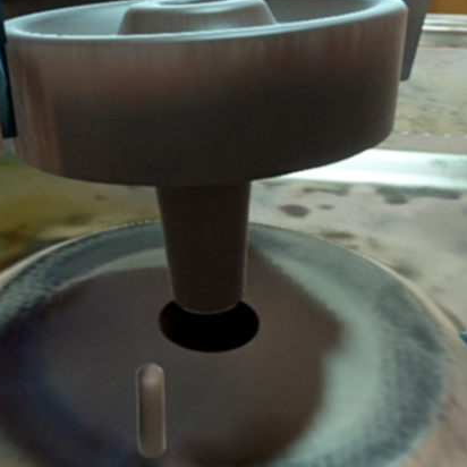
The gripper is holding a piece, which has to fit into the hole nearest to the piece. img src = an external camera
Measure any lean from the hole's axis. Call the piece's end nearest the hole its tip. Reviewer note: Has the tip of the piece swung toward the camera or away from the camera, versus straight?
The tip has swung 2.9° toward the camera.
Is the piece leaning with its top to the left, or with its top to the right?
Top to the left
